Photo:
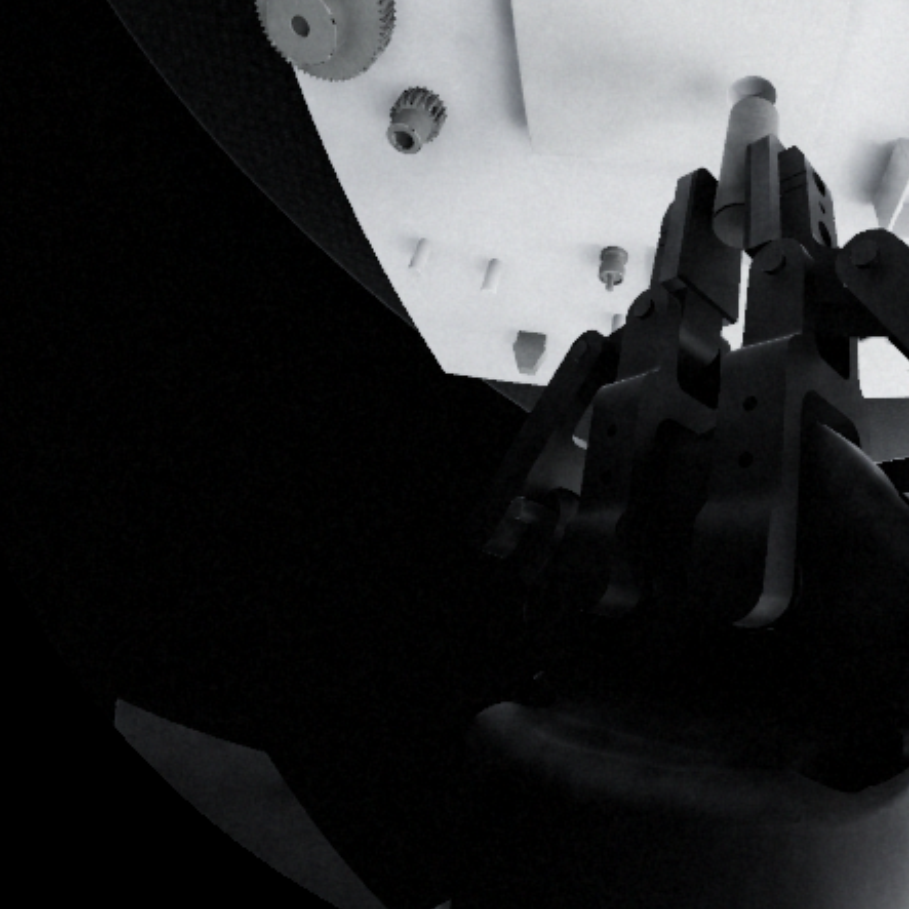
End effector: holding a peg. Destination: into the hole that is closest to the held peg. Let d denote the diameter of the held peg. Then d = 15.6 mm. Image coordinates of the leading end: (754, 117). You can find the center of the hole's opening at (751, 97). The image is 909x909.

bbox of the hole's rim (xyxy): [726, 76, 776, 116]
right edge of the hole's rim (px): (776, 95)
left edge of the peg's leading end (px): (729, 118)
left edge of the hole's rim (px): (726, 99)
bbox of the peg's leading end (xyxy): [729, 96, 779, 138]
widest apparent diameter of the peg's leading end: 50 px
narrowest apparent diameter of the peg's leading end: 42 px
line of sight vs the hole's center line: 35°
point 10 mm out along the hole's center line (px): (753, 114)
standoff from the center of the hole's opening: 1.66 cm
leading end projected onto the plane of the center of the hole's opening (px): (751, 88)
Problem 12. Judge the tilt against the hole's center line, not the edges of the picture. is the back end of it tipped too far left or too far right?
left
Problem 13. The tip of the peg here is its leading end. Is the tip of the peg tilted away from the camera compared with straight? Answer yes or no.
yes
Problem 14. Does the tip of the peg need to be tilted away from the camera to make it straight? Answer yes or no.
no
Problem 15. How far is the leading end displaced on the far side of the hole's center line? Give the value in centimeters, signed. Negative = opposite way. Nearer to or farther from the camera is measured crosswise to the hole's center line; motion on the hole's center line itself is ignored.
-0.36
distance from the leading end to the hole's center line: 0.37 cm
